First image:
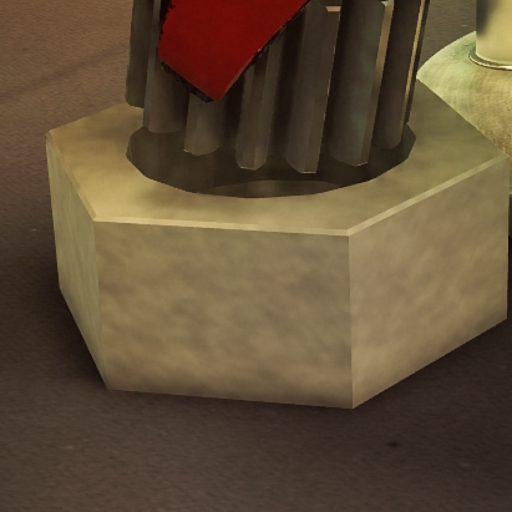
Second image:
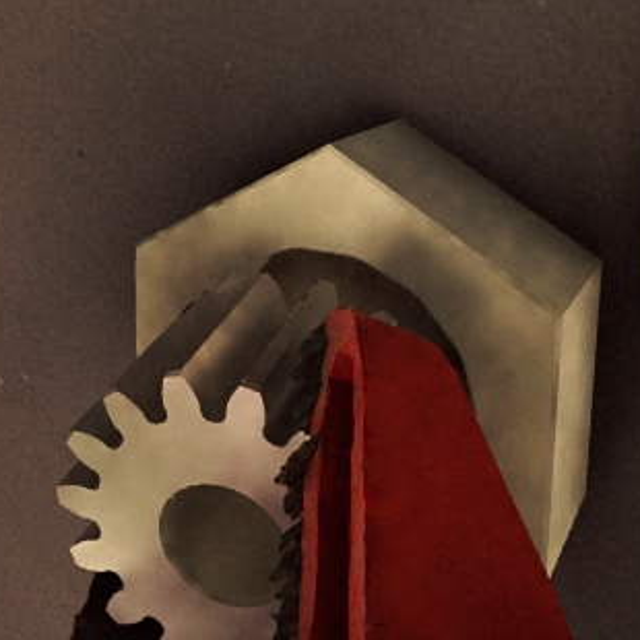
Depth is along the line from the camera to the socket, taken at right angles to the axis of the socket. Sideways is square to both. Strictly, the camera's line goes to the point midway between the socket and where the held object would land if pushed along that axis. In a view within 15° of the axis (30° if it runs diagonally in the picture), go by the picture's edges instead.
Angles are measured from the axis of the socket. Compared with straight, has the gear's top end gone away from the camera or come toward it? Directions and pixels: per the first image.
Toward
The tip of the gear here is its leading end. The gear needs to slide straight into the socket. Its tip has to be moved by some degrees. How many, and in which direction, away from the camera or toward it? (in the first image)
6.5 degrees, toward the camera.
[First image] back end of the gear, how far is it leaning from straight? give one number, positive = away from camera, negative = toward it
-6.5°
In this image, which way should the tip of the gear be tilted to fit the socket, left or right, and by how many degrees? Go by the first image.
Right, 8.9 degrees
